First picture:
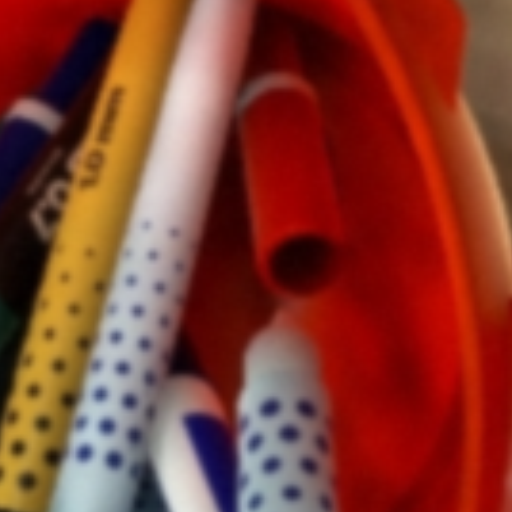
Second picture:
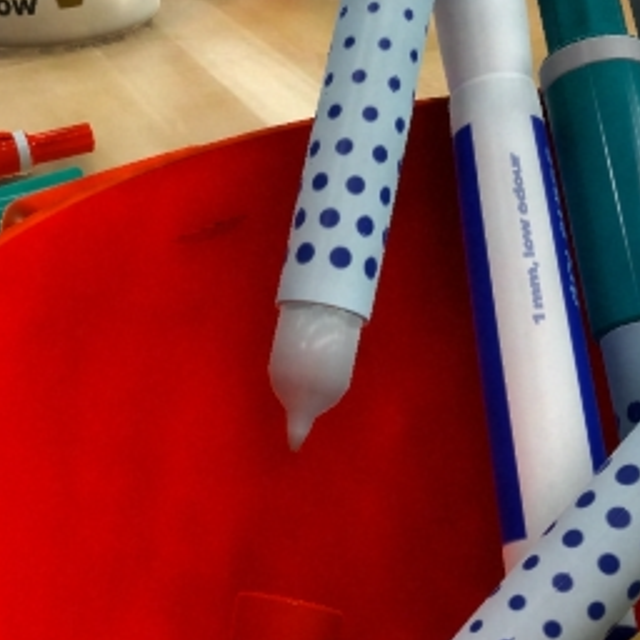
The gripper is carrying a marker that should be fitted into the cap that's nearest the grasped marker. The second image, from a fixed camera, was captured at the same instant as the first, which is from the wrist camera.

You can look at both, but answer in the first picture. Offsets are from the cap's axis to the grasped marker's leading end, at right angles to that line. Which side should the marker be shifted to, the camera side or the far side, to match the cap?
The far side, 6.3 mm.
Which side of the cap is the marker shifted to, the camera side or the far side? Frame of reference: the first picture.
The camera side, 6.3 mm.
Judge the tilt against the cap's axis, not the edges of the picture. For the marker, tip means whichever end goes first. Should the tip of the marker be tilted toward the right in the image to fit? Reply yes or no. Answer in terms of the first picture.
no
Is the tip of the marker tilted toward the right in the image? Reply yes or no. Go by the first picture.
yes
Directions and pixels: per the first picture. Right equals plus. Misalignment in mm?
-3.7 mm
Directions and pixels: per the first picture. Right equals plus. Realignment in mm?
3.7 mm
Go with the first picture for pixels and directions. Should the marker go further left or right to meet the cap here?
right
